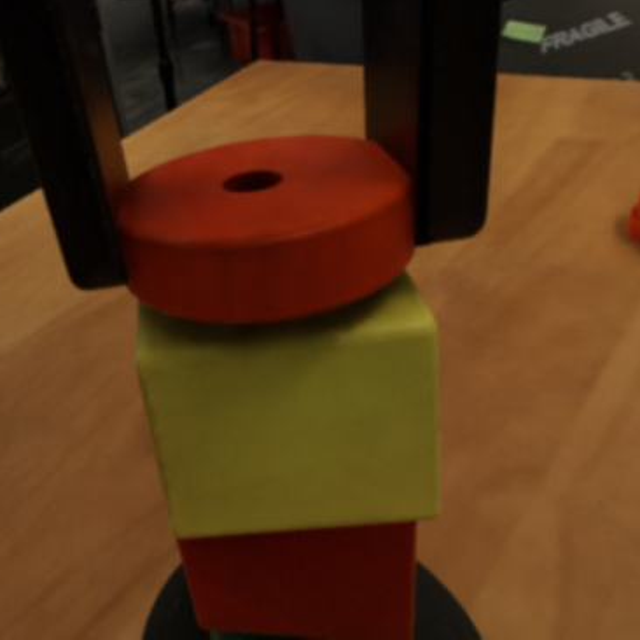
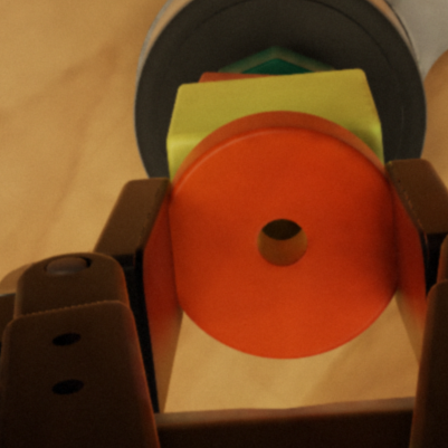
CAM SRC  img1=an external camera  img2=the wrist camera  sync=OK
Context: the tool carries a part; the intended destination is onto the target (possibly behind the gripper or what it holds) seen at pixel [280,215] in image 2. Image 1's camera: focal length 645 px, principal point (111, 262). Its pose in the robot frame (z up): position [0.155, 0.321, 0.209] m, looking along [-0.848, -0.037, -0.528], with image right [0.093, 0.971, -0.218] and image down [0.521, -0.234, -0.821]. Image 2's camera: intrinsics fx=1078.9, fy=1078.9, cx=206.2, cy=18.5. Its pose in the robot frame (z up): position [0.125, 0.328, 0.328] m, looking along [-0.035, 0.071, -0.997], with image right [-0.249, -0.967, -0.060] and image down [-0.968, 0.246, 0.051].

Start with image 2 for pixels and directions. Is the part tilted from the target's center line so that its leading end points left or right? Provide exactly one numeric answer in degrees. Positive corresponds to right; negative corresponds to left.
-1

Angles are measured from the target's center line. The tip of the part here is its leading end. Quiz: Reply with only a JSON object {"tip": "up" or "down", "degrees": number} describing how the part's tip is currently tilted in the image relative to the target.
{"tip": "up", "degrees": 8}

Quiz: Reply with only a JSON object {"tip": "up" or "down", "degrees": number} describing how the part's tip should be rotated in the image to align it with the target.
{"tip": "down", "degrees": 8}

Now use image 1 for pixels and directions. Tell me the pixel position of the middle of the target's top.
(264, 273)

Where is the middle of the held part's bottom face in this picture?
(260, 253)

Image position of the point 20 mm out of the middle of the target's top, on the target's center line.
(247, 131)

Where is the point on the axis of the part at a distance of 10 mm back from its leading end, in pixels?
(251, 180)

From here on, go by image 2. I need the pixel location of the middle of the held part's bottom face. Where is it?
(281, 221)

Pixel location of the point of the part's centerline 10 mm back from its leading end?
(282, 246)

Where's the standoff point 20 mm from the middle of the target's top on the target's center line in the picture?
(281, 248)

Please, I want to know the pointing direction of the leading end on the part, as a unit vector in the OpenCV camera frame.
[0.05, -0.19, 0.98]

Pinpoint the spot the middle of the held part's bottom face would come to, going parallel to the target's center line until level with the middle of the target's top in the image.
(281, 216)

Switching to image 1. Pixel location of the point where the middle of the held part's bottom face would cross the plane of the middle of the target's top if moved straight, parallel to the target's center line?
(262, 272)

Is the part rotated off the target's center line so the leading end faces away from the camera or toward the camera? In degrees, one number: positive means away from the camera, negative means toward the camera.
-8

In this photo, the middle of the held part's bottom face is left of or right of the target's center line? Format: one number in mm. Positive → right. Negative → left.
0

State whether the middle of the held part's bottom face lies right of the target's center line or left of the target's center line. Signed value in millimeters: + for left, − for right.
0
